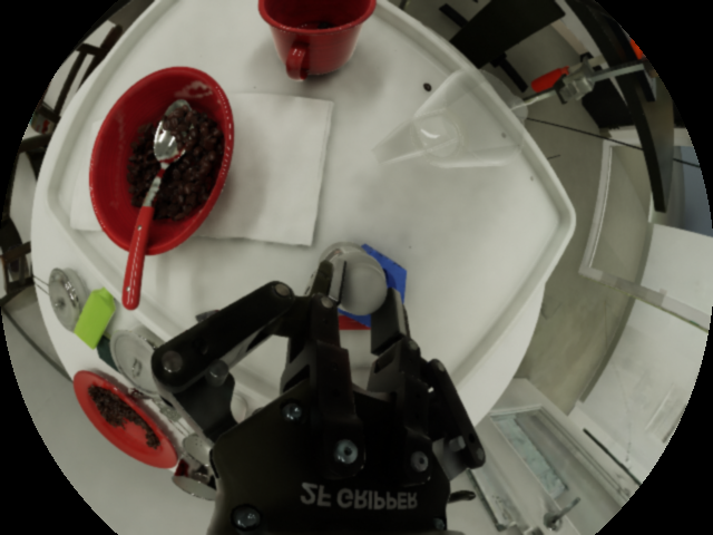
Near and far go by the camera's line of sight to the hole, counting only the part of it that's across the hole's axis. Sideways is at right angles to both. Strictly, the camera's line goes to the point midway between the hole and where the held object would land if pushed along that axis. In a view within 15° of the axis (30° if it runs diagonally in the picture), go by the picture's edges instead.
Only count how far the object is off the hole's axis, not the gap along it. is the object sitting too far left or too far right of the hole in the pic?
too far left

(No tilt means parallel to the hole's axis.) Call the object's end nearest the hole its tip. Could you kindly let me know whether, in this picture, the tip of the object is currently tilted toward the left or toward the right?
The tip is tilted toward the left.

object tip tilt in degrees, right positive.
-4

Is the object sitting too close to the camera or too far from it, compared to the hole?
Too close

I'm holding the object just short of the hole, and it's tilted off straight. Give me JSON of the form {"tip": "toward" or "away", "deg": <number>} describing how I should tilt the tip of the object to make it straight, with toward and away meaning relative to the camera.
{"tip": "toward", "deg": 2}
